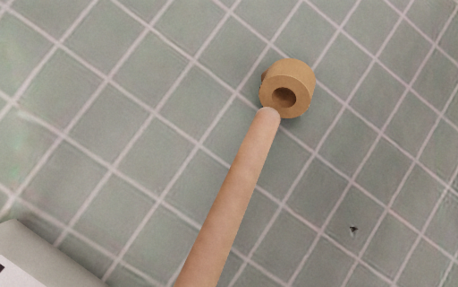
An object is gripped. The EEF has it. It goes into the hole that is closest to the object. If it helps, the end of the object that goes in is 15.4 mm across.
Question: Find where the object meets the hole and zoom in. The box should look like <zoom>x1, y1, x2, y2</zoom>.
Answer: <zoom>230, 50, 350, 170</zoom>
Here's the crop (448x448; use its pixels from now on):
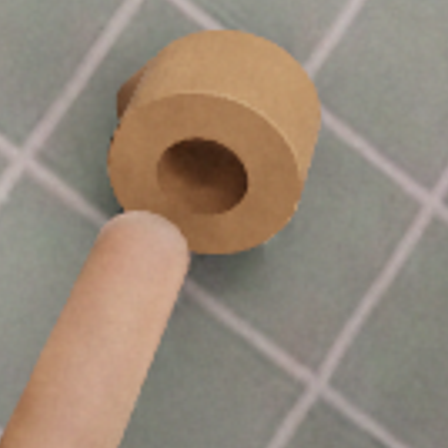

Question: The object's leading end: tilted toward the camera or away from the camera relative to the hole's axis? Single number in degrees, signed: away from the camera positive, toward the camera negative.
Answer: -1

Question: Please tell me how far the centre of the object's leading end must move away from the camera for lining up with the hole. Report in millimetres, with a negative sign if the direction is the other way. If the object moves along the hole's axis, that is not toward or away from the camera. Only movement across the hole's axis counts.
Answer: +0.4
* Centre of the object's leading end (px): (148, 238)
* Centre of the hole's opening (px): (201, 177)
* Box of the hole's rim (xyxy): [156, 138, 247, 215]
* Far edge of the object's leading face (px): (137, 266)
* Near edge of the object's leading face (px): (159, 209)
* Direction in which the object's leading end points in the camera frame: [0.35, -0.68, 0.65]
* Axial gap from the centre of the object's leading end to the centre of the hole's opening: 20.5 mm
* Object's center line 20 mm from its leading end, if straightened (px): (115, 319)
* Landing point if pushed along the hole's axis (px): (178, 166)
